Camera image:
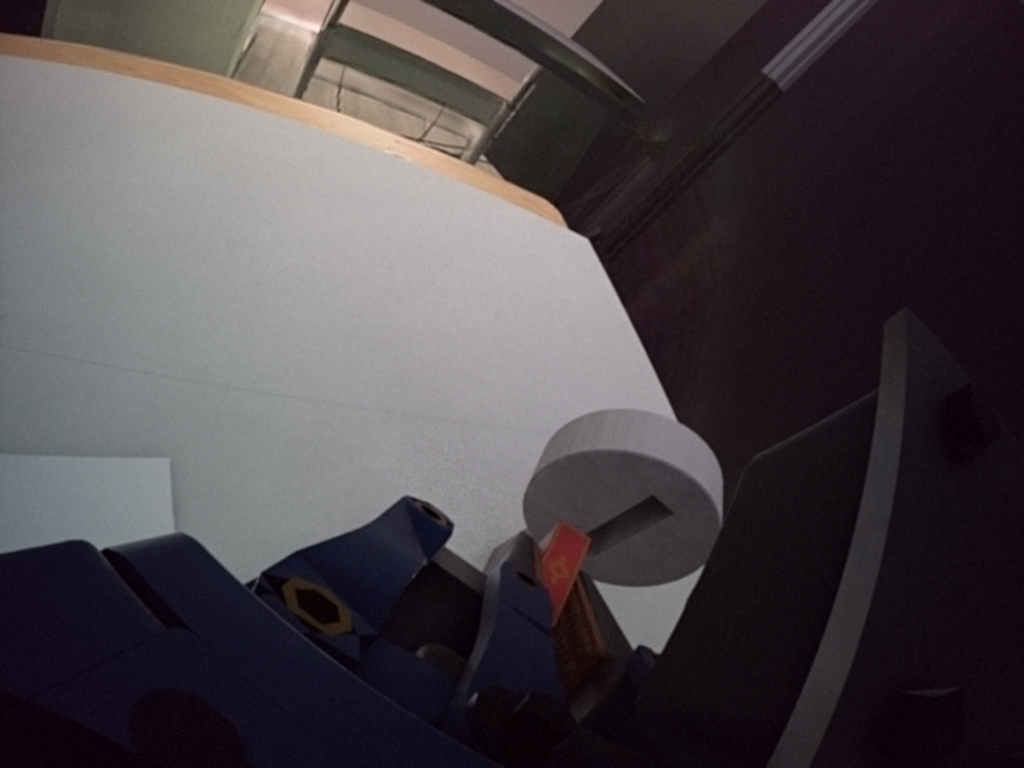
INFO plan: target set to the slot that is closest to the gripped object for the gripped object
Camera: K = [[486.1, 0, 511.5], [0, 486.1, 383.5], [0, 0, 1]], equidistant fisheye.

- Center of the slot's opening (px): (619, 529)
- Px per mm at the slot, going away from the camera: 1.8
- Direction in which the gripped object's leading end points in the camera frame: [0.38, -0.43, 0.82]
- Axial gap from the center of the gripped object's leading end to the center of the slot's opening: 34.1 mm
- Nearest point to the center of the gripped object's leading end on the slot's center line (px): (599, 605)
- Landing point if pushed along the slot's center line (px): (569, 490)
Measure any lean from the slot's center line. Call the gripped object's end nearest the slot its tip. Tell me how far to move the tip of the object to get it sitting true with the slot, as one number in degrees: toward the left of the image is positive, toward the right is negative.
3.7°
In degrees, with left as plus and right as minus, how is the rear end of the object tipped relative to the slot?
+3.7°
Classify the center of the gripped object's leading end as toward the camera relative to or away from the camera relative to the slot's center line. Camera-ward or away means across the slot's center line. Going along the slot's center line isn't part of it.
Toward
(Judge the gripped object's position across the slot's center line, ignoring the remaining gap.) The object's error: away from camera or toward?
Toward the camera.
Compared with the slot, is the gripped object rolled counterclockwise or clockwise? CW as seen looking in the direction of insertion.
Counterclockwise
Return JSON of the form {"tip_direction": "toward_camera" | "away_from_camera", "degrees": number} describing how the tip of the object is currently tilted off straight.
{"tip_direction": "away_from_camera", "degrees": 4.9}
